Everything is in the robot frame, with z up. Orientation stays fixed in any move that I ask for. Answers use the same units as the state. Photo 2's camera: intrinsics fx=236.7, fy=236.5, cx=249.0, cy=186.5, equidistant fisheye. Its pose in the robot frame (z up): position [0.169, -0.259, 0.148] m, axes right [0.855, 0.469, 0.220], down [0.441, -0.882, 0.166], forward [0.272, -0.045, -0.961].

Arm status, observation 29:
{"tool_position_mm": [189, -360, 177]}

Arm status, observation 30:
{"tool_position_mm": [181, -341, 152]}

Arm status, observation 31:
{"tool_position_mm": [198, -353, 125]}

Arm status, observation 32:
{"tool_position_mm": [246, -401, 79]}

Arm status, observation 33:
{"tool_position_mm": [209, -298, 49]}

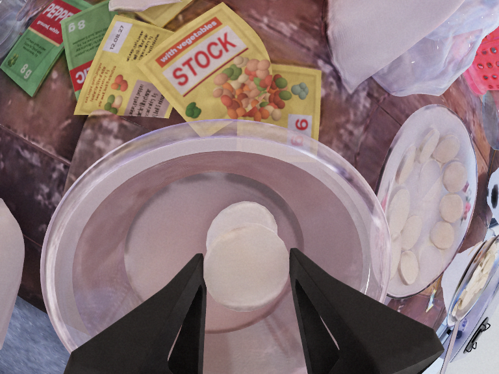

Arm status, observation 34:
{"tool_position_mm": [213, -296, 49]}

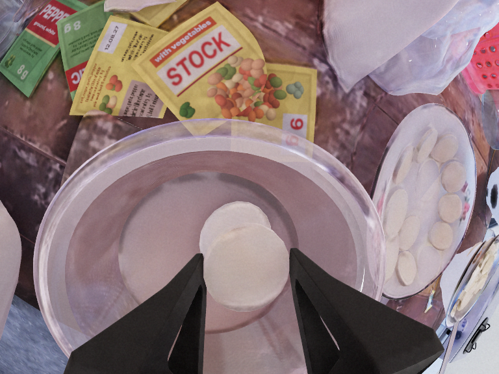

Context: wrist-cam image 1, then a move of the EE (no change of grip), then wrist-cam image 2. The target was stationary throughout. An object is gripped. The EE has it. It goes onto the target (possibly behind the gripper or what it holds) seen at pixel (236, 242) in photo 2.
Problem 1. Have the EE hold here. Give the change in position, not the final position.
[0, 0, 0]
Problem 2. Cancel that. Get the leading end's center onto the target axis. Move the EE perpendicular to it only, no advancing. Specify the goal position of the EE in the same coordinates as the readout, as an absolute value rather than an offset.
[216, -298, 49]
